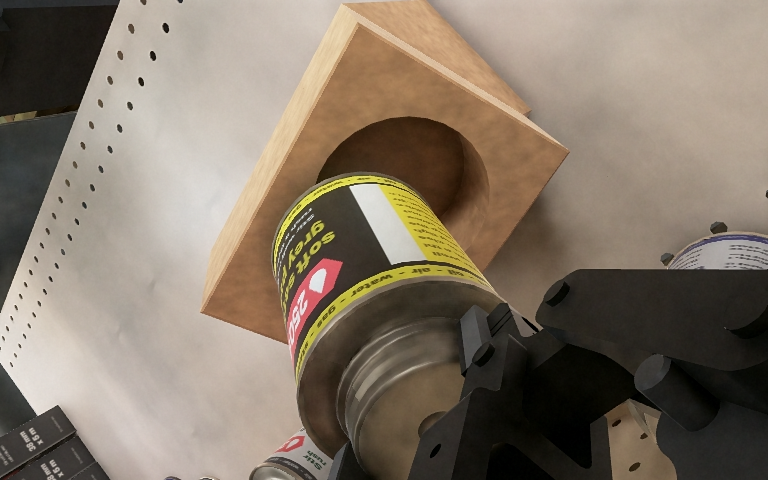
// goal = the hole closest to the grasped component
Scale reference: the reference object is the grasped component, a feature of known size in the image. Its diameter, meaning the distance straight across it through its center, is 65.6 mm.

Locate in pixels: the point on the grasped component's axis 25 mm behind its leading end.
(372, 284)
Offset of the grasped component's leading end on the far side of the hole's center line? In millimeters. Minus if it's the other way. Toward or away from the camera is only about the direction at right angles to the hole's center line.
9.4
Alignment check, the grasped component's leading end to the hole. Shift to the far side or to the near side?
Near side
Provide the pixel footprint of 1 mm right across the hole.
2.6
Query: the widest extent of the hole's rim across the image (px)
181
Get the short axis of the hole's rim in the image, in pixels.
161
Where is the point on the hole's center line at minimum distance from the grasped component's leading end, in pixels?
(405, 211)
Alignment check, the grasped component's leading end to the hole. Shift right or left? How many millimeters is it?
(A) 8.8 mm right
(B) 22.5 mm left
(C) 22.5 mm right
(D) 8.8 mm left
C
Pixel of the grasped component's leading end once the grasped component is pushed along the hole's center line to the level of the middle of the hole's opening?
(355, 244)
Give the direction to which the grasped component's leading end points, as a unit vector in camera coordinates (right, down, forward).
[-0.25, -0.44, 0.87]
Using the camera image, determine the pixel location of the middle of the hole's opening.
(402, 205)
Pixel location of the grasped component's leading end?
(357, 251)
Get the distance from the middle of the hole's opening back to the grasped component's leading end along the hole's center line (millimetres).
6.0
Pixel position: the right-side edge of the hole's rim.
(487, 174)
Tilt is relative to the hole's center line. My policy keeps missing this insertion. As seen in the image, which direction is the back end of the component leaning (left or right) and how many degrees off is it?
Right, 5 degrees
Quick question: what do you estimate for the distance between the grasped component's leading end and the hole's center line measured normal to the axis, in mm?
24.4
